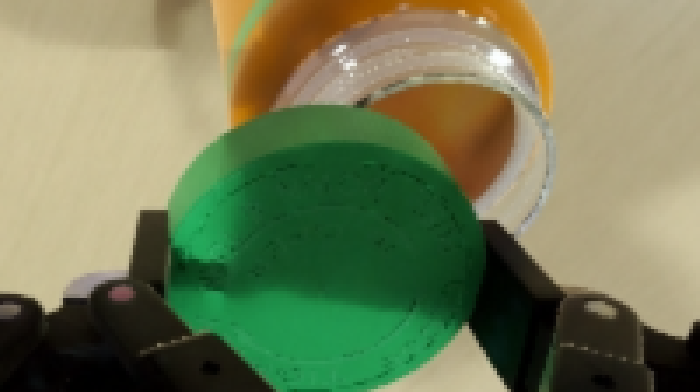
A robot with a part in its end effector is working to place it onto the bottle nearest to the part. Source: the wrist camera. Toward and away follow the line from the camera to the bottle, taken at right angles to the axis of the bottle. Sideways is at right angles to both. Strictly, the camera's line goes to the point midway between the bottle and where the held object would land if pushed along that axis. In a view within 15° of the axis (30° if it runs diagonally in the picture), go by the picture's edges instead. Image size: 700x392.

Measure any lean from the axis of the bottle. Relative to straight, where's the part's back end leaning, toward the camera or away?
It's leaning toward the camera.
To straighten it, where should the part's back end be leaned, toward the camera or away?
It should be leaned away from the camera.
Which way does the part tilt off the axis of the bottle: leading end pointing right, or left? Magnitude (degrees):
Left, 1 degree
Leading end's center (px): [309, 241]
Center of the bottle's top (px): [424, 192]
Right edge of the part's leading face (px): [455, 187]
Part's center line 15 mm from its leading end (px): [319, 279]
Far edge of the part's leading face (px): [354, 341]
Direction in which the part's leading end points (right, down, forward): [0.00, -0.52, 0.86]
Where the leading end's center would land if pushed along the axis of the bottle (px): [304, 221]
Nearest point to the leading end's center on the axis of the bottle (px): [433, 211]
